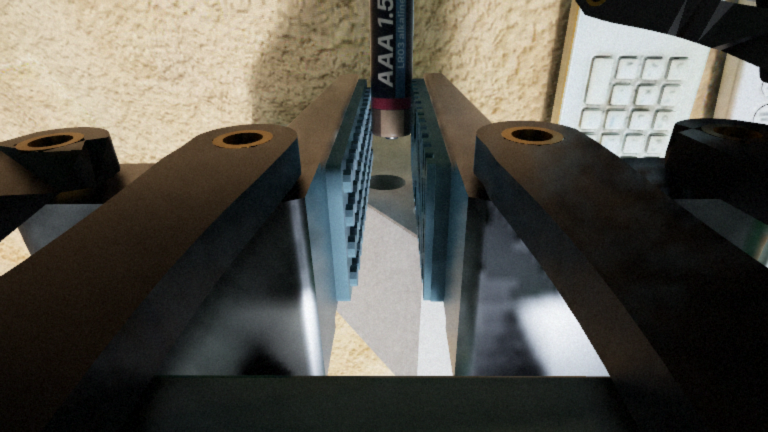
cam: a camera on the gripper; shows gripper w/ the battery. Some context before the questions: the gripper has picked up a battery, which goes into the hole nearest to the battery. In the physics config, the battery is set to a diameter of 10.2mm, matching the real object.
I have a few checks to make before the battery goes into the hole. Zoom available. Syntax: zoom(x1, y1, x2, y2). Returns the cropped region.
zoom(300, 0, 580, 280)
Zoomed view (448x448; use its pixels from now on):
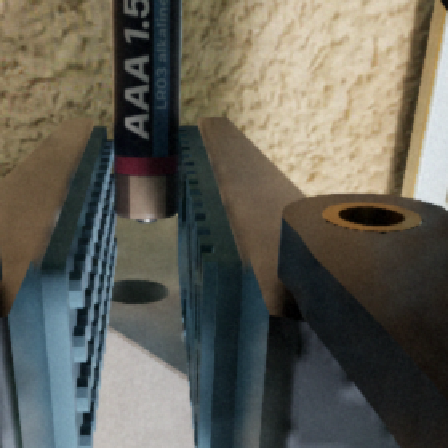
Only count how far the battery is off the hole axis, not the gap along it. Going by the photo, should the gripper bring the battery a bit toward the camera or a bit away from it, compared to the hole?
A bit away from the camera, 7.4 mm.
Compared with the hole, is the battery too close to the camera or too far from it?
Too close
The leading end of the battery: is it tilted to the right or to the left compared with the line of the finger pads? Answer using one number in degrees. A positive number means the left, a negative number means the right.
1
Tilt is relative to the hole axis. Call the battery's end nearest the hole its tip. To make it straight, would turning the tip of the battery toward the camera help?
No
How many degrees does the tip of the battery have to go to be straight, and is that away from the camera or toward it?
4°, away from the camera
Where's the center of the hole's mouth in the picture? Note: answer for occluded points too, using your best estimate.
(134,291)
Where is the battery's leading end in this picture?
(146,221)
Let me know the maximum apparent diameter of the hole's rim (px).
69
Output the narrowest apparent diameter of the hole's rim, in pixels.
25
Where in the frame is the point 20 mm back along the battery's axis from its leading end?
(146,89)
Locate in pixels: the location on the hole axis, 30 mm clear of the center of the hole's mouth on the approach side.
(136,116)
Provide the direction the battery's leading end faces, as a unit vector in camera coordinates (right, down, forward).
[0.00, 0.93, 0.36]
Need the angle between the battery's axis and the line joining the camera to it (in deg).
79
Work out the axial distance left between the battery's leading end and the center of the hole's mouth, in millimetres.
14.8
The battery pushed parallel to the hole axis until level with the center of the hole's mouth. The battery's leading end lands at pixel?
(144,306)
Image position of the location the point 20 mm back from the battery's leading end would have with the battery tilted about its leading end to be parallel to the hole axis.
(148,89)
